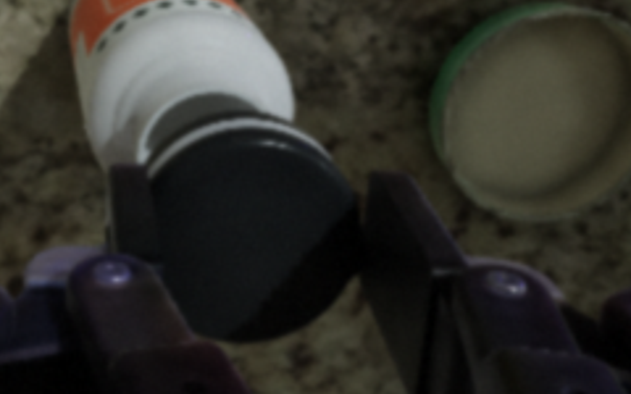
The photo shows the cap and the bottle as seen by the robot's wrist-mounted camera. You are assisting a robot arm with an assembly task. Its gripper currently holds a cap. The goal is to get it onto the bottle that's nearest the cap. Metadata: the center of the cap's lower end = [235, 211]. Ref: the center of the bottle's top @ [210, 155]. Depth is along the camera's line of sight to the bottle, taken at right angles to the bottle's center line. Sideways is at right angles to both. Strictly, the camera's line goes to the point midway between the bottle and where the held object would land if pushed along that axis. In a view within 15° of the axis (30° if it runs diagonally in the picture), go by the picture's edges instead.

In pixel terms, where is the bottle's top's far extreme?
[237, 214]

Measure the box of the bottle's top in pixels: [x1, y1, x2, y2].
[137, 87, 281, 221]

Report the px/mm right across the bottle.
4.6

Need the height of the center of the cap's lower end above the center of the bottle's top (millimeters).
28.8

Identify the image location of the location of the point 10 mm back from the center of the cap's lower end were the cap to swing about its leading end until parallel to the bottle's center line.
[247, 237]

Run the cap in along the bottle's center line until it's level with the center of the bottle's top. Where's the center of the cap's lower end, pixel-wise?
[205, 148]

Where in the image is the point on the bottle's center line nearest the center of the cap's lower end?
[239, 218]

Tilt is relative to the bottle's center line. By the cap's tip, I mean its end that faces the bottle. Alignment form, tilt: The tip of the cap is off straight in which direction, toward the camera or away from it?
The tip is off straight by 4° away from the camera.

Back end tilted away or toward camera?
toward

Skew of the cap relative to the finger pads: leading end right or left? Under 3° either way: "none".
none

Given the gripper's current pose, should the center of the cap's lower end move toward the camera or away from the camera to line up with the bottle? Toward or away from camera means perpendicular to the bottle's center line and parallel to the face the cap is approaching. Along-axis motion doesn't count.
away
